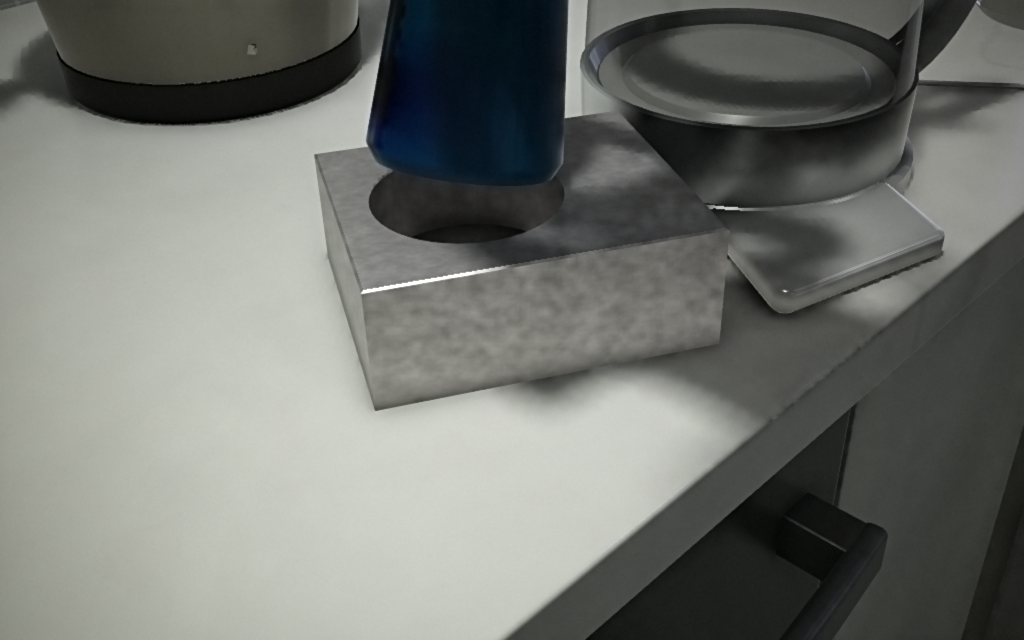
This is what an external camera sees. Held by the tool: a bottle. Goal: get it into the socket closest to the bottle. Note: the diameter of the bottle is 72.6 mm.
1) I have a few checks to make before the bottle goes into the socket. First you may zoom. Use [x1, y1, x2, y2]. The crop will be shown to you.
[230, 0, 630, 400]
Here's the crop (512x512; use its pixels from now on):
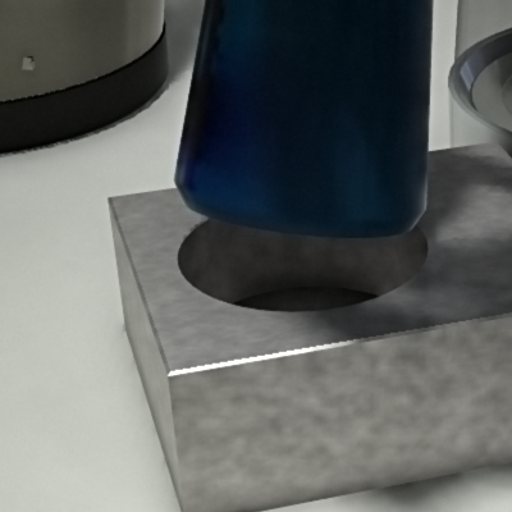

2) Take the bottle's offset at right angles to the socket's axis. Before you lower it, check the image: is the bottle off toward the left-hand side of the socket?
Yes

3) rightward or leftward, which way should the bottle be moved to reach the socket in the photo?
rightward

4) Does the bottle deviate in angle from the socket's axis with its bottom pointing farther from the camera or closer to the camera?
closer

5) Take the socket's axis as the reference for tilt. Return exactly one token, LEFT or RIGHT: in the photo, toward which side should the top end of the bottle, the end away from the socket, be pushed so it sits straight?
LEFT

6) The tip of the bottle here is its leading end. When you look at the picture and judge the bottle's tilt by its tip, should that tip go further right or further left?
The tip should go further right.

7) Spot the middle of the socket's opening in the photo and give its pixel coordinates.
(302, 249)

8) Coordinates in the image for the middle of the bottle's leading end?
(298, 212)

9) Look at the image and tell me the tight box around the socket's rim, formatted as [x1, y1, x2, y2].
[178, 195, 428, 311]

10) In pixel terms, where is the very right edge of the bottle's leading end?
(415, 224)

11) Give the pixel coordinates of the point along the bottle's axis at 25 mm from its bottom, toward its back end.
(307, 124)

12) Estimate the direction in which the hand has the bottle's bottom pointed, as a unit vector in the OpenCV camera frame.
[-0.12, 0.94, 0.31]

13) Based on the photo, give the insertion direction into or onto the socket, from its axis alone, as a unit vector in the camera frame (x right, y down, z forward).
[0.03, 0.83, 0.56]

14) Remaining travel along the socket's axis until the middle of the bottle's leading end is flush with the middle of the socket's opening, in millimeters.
12 mm

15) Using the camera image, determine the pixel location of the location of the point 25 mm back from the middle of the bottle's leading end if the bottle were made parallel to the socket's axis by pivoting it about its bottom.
(294, 130)

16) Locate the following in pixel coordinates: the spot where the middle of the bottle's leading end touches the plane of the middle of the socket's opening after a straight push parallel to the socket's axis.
(300, 249)
